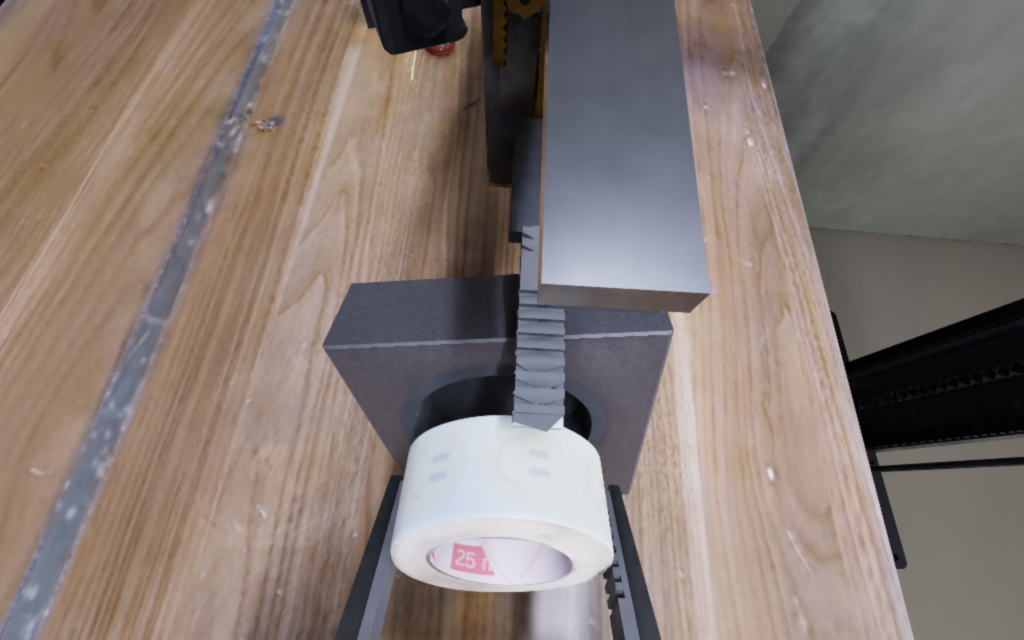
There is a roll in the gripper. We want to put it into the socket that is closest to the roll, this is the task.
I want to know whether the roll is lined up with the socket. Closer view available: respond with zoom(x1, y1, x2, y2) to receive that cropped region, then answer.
zoom(320, 260, 660, 600)
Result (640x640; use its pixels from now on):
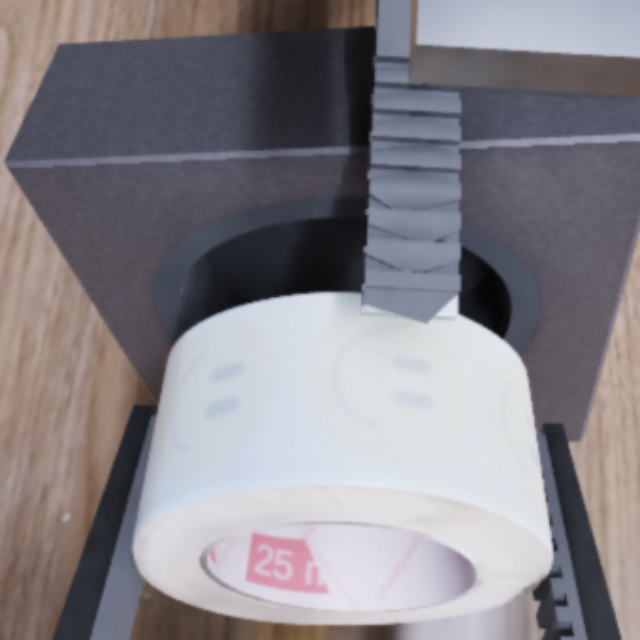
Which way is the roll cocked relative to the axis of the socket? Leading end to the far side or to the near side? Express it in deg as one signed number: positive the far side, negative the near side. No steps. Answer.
0
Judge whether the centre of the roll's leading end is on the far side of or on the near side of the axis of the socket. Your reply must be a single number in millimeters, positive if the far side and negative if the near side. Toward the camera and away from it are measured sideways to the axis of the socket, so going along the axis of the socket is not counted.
-3
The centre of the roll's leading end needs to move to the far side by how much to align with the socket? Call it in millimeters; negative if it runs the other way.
3
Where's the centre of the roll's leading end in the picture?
(344, 389)
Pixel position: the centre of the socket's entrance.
(343, 319)
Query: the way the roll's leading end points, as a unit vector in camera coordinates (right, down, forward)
[0.02, -0.70, 0.71]
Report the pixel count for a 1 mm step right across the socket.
4.9
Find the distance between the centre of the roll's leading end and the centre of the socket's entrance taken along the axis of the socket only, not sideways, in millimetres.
16 mm
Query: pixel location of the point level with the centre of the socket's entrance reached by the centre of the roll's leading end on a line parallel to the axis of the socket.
(347, 311)
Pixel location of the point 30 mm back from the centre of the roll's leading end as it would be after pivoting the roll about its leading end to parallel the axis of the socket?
(336, 572)
